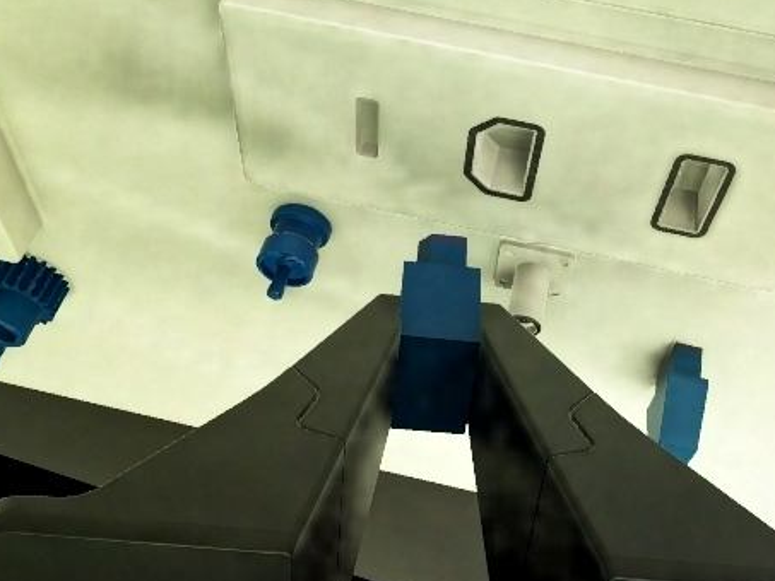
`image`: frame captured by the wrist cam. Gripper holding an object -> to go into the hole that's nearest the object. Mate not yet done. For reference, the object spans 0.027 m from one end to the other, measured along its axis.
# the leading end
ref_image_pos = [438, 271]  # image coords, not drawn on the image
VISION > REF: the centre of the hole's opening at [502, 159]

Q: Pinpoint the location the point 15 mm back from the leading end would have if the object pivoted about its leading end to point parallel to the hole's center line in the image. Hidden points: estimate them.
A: [419, 344]
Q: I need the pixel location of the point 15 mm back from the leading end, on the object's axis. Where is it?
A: [435, 333]
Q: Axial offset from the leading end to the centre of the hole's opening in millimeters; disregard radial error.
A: 31 mm
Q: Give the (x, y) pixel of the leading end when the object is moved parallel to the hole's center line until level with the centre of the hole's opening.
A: [471, 145]
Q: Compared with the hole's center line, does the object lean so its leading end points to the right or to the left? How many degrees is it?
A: 8° left
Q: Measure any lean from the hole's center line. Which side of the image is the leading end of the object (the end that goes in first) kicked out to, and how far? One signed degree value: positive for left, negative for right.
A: 8°
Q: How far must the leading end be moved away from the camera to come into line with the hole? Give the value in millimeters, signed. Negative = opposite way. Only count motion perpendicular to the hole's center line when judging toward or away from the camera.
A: 2
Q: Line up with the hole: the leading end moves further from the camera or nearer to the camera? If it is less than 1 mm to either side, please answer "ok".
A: Further
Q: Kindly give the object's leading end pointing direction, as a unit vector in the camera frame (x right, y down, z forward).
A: [0.03, -0.61, 0.79]
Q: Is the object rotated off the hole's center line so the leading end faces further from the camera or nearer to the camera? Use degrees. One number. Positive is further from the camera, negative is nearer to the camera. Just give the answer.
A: 15
